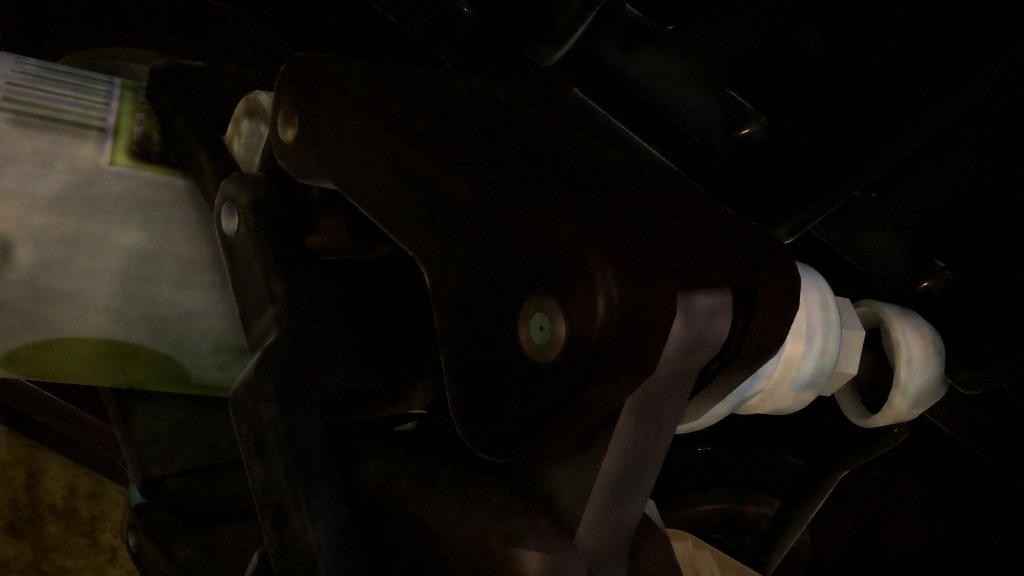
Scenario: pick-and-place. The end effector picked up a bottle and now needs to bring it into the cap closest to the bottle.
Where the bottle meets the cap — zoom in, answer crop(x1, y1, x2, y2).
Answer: crop(710, 230, 970, 490)
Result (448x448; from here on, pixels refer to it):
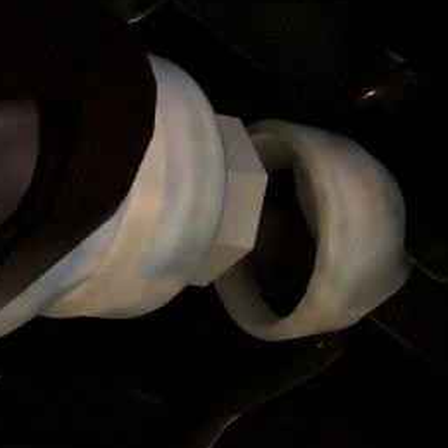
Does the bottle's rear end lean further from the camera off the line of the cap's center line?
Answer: No
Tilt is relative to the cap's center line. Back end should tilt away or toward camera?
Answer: away
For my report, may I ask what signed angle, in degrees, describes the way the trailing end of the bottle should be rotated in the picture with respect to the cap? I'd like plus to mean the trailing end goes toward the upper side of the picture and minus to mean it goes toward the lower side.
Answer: -4.9°
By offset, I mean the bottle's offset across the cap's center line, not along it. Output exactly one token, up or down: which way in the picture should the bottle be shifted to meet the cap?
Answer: down
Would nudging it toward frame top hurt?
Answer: Yes
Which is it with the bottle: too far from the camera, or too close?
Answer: Too far from the camera, 3 mm.
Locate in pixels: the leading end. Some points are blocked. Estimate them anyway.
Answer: (197, 196)
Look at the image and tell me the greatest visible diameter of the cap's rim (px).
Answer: 192
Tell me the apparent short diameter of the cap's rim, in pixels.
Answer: 108
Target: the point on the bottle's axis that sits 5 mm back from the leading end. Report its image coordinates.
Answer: (171, 192)
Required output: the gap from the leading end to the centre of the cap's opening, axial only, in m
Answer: 0.009
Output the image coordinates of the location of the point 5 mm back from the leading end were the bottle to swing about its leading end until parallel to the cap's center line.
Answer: (165, 195)
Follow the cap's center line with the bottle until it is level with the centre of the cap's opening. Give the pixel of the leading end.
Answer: (250, 198)
